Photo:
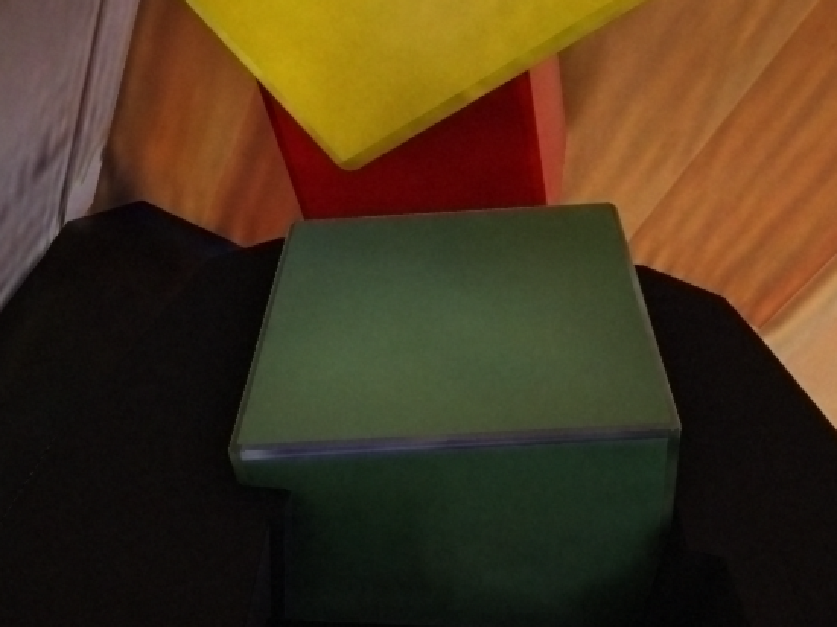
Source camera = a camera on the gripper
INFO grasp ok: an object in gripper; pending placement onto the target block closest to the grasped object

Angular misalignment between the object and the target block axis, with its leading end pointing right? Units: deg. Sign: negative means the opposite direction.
-7
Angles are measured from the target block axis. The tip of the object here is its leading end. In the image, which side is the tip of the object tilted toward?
Left
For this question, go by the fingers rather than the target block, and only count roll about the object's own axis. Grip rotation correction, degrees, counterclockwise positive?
-10°
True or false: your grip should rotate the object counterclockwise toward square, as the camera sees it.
False
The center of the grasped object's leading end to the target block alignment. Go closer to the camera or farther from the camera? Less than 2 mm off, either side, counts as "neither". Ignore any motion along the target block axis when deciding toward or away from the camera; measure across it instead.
neither
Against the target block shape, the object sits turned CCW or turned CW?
CW
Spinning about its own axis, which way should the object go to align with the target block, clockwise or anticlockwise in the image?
It should go anticlockwise.
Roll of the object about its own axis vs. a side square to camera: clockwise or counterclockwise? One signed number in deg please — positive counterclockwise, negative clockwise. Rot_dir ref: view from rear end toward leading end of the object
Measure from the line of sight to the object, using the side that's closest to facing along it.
3
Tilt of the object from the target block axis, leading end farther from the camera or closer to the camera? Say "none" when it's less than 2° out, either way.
Farther
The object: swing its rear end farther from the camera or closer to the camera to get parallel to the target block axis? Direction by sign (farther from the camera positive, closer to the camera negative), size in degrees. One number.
7
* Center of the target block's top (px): (409, 176)
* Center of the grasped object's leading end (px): (462, 336)
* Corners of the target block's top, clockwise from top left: (248, 71), (523, 46), (554, 269), (320, 278)
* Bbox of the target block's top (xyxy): [248, 46, 554, 278]
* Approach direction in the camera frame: [0.14, -0.65, 0.75]
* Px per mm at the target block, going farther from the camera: 7.1
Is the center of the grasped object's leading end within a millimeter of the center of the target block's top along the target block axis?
No
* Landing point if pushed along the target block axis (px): (490, 200)
